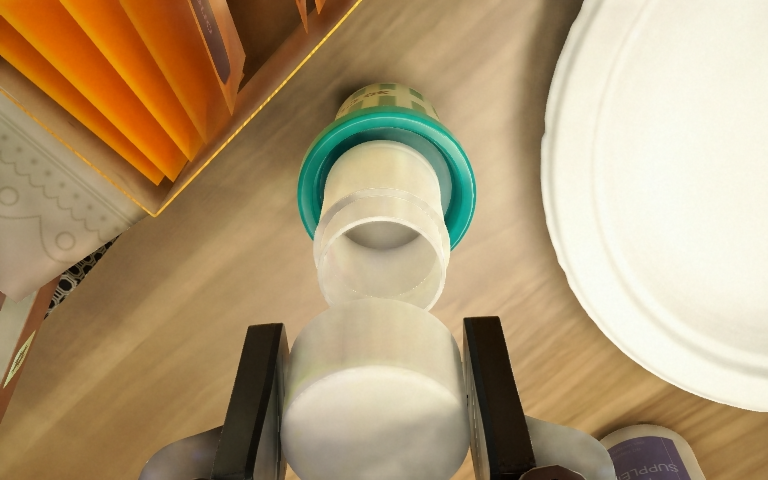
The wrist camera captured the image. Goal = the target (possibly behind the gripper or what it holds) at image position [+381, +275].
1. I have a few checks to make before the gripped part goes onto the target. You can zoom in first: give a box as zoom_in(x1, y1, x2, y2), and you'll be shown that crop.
zoom_in(180, 100, 560, 480)
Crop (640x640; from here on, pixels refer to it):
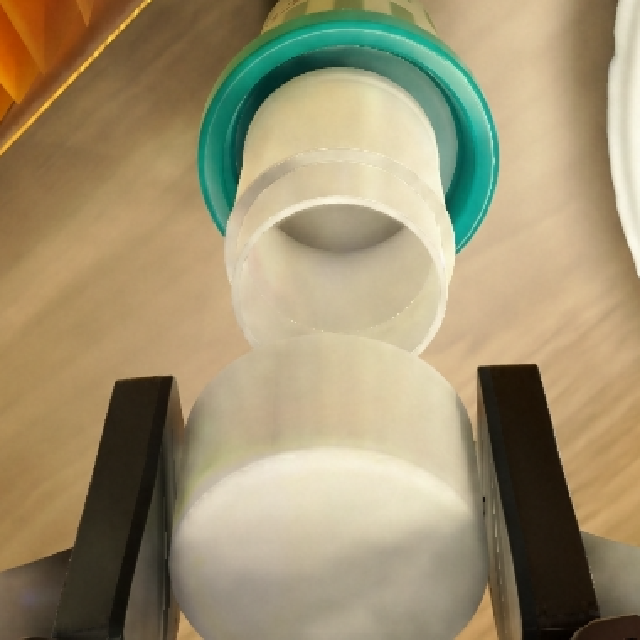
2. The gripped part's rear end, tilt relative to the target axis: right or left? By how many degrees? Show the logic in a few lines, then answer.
Leading end at (328, 451)
20 mm back along its center line: (329, 582)
If it were straight, that would be at (323, 571)
The difference has a component of 5.6 px right
At about 10.09 px/mm, that's 5.6 / 10.09 = 0.6 mm
Its rear end leans asin(0.6 / 20) = 2° that way, so its leading end points left
Answer: 2° right
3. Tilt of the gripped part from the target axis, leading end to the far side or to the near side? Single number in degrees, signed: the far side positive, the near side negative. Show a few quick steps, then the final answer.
Leading end at (328, 451)
20 mm back along its center line: (329, 582)
If it were straight, that would be at (323, 571)
The difference has a component of 11.1 px to the far side
At about 7.85 px/mm, that's 11.1 / 7.85 = 1.4 mm
Its rear end leans asin(1.4 / 20) = 4° that way, so its leading end points to the near side
Answer: -4
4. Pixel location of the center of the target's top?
(338, 295)
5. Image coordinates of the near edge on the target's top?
(342, 195)
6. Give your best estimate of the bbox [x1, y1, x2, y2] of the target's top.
[230, 196, 448, 387]
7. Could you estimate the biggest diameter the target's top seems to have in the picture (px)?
218
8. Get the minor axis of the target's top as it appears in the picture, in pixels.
190
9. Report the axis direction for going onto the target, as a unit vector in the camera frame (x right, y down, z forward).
[0.01, -0.45, 0.89]
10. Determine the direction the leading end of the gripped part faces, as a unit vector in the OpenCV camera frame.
[-0.01, -0.51, 0.86]
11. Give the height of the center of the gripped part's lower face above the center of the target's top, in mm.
35.7
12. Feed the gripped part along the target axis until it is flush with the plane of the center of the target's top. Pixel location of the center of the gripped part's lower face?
(334, 295)
